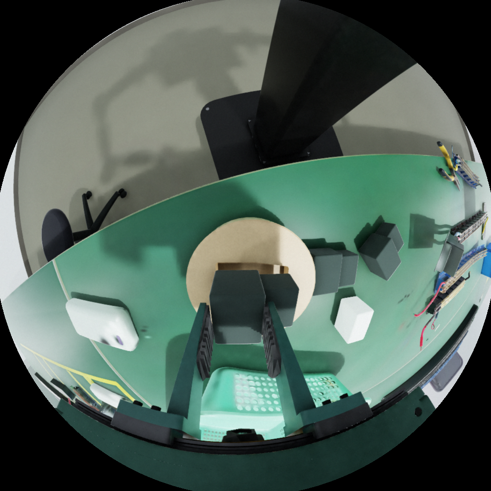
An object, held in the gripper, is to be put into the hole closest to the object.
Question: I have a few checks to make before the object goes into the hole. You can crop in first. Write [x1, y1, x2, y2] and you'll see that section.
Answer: [160, 240, 320, 400]
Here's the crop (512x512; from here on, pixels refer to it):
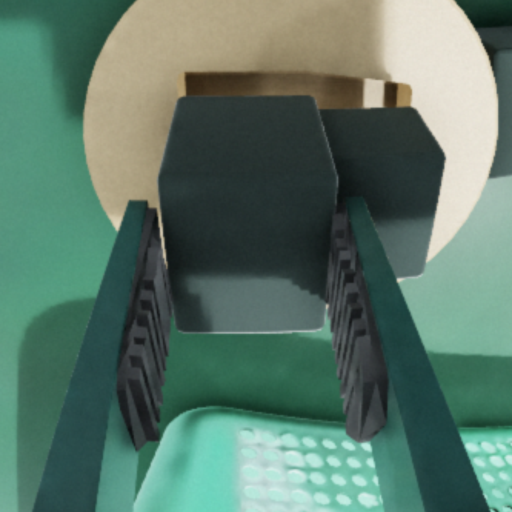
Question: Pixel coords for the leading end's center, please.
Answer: (297, 170)
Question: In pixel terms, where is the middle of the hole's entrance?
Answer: (296, 153)
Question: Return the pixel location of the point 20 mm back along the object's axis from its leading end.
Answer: (304, 214)
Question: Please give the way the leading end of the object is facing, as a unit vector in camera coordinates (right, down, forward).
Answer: [-0.05, -0.28, 0.96]
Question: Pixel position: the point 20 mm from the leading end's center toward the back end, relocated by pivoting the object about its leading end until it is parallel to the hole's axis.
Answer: (303, 209)
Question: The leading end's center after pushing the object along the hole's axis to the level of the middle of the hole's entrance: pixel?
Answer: (294, 152)
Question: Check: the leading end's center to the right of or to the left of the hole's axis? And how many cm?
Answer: 0.0 cm
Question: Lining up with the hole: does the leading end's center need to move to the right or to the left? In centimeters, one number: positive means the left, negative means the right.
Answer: 0.0
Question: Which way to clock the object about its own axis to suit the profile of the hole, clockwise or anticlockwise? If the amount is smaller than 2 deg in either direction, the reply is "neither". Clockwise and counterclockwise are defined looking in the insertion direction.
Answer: neither
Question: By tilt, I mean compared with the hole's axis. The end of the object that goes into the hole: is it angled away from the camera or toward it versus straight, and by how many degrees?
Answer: Toward the camera, 5°
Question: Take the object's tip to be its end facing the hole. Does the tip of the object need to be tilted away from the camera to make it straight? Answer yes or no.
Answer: yes
